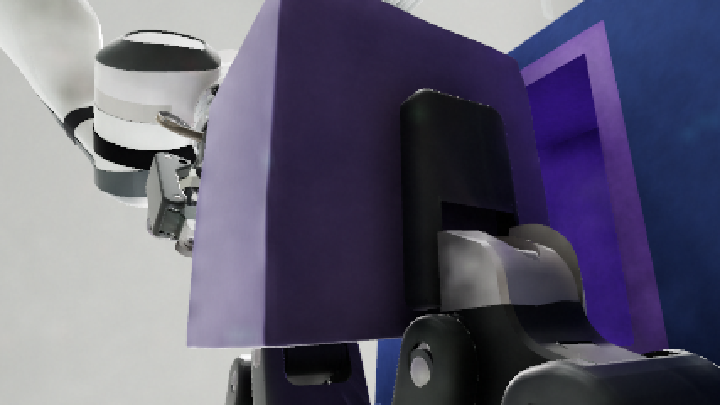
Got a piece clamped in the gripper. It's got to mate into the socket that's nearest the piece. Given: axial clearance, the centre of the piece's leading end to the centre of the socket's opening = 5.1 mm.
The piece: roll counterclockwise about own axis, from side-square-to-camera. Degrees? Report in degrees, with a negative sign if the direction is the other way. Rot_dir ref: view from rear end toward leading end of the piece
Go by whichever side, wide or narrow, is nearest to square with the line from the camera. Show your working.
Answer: Across its leading end, its midline runs from (442, 107) to (470, 330)
Square to the camera, that would run from (466, 97) to (443, 324)
So it's rolled about 19° counterclockwise
Answer: 19

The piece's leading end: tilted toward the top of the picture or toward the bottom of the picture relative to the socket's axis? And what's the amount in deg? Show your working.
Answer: Leading end at (455, 208)
50 mm back along its center line: (279, 186)
If it were straight, that would be at (282, 160)
The difference has a component of 25.5 px toward the bottom of the picture
At about 4.6 px/mm, that's 25.5 / 4.6 = 5.5 mm
Its rear end leans asin(5.5 / 50) = 6° that way, so its leading end points toward the top of the picture
Answer: 6 degrees up

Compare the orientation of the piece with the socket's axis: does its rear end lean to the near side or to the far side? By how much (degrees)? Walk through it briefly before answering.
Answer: If it were straight, the piece would be seen about 51° from end-on
It's seen about 49° from end-on
Its rear end leans 51 - 49 = 2° to the near side, so its leading end points to the far side
Answer: 2 degrees to the near side

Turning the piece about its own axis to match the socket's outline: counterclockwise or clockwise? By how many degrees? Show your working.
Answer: Across its leading end, its midline runs from (442, 107) to (470, 330)
Matched to the socket, that would run from (442, 107) to (471, 330)
So it's rolled about 0°
Answer: 0 degrees

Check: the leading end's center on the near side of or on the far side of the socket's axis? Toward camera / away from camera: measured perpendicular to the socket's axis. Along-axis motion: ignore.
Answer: Far side

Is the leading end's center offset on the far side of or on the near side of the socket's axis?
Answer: Far side

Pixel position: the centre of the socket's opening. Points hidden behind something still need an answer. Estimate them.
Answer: (497, 213)

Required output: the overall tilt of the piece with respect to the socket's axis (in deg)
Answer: 7
